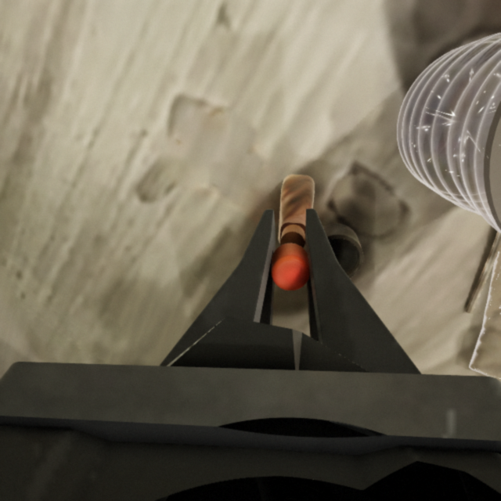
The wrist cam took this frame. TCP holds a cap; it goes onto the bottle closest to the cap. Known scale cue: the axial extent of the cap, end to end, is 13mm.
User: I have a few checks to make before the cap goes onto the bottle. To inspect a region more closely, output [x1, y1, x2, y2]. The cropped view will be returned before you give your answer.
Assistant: [240, 200, 340, 300]
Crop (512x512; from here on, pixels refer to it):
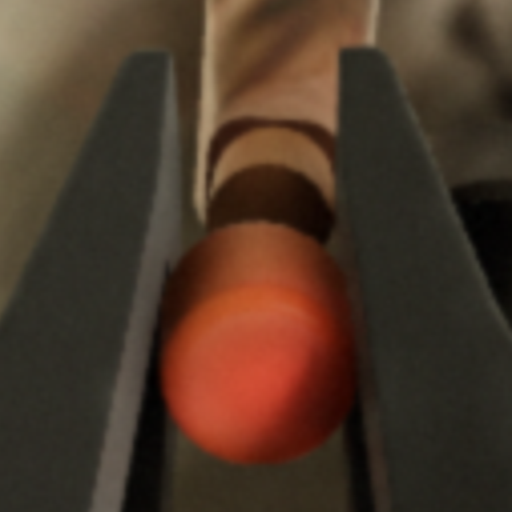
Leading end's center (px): [256, 306]
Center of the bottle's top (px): [268, 222]
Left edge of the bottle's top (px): [205, 215]
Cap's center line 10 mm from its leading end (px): [257, 362]
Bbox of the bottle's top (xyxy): [205, 163, 331, 280]
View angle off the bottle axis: 19.6°
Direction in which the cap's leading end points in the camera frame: [0.09, -0.32, 0.94]
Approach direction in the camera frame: [0.14, -0.35, 0.93]
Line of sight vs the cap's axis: 20.3°
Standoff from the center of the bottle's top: 16.8 mm
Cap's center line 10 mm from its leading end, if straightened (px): [249, 366]
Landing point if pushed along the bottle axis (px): [267, 222]
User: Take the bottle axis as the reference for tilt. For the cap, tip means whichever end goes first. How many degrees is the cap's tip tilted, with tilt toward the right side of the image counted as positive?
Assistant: -2.9°
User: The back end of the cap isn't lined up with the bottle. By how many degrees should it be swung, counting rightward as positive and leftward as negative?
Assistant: -2.9°
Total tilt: 3.5°
